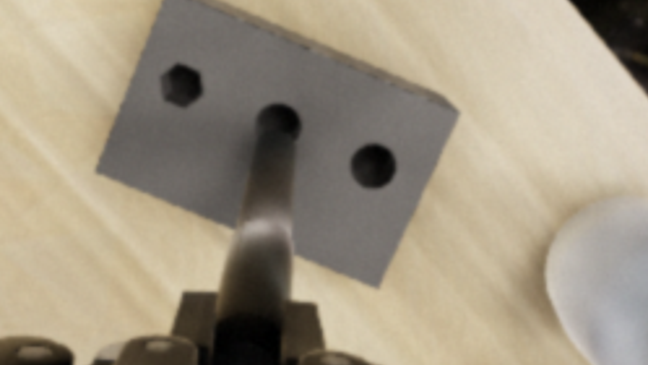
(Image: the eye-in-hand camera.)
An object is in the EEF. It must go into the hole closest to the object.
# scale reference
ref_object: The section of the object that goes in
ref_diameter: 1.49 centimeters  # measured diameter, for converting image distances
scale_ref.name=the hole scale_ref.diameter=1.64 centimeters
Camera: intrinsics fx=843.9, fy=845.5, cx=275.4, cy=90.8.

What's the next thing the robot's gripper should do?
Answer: Swing the object's rear end 5.6° up in the image, pivoting on its leading end. Move the object 1 mm right and 7 mm up in the image. Then push it straight in.

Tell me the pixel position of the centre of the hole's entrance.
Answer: (277, 126)

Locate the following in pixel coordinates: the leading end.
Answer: (275, 149)

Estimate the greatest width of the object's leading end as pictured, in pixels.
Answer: 43

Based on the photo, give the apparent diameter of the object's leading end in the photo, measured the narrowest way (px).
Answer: 41

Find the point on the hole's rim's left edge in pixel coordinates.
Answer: (254, 126)

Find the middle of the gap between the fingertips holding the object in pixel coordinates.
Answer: (247, 345)

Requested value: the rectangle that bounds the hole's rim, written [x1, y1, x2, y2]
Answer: [254, 103, 301, 149]

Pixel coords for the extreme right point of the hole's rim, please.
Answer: (301, 126)

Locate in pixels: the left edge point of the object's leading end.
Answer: (253, 148)

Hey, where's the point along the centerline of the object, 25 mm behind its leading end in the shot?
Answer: (271, 174)

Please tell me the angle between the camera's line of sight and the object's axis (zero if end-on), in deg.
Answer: 18.9

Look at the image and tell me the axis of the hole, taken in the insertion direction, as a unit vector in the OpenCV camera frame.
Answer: [0.02, -0.16, 0.99]

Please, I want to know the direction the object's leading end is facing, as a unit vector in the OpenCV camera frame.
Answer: [0.04, -0.25, 0.97]

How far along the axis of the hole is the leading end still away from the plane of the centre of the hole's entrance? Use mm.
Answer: Hard to tell from nearly end-on: roughly 0 to 25 mm. A side view would help.

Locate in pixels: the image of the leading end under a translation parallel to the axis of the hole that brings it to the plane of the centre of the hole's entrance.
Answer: (275, 145)

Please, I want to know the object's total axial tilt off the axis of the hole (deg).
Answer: 5.8
